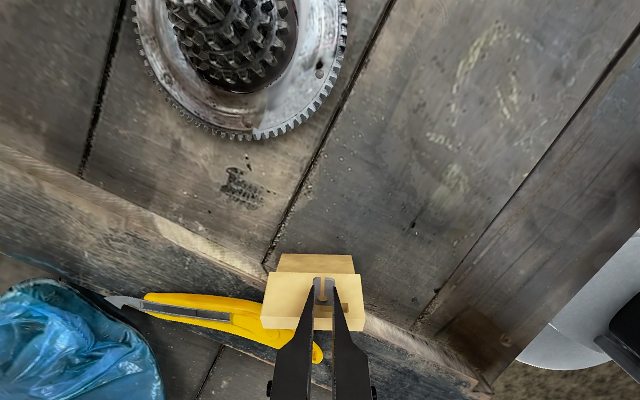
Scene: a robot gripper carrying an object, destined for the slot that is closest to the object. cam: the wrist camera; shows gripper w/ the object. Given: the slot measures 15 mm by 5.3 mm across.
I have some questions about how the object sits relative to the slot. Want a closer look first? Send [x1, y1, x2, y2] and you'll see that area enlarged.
[280, 250, 380, 350]
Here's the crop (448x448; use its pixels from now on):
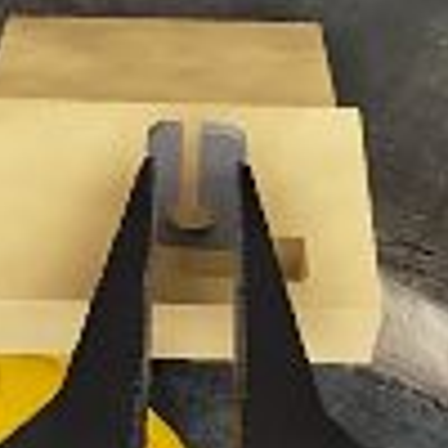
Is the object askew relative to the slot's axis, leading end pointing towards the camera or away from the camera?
Towards
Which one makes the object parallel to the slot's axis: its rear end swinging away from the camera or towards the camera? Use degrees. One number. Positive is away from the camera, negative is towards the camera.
-11
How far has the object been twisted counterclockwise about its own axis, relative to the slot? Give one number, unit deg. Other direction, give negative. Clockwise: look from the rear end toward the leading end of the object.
-4
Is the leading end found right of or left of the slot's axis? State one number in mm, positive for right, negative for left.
-5.7
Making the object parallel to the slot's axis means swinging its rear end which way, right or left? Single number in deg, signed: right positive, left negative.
2
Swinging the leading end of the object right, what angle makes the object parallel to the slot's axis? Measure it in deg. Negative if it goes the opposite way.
-2
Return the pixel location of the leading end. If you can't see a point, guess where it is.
(195,244)
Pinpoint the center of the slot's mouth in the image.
(242,256)
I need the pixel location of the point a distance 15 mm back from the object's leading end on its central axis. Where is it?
(196,153)
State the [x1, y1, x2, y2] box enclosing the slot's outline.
[178, 233, 308, 280]
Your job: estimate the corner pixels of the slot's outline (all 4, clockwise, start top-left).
(179,233), (305,236), (308,280), (178,277)
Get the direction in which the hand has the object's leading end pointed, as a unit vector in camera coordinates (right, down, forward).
[0.00, 0.88, 0.48]
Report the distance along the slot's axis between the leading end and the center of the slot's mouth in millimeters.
1.2 mm
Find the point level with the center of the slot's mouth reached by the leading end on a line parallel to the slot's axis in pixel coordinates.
(195,249)
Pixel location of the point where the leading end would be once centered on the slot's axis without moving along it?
(243,251)
